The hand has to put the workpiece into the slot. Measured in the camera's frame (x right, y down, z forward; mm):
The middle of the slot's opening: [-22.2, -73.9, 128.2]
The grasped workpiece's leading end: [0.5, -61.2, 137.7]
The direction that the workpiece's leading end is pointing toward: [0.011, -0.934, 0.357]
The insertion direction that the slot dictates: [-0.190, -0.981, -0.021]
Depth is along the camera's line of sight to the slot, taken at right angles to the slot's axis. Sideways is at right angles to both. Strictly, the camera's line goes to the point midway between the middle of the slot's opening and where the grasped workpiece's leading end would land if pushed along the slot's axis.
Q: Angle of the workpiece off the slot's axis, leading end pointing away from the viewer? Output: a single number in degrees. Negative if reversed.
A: 23
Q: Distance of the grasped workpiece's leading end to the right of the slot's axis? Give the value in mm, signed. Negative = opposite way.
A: 19.8
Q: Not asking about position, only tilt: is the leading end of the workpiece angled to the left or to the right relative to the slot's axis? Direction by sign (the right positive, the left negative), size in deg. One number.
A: 11
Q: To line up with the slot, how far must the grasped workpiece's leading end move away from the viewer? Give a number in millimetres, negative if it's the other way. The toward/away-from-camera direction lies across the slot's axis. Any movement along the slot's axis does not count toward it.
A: -9.5
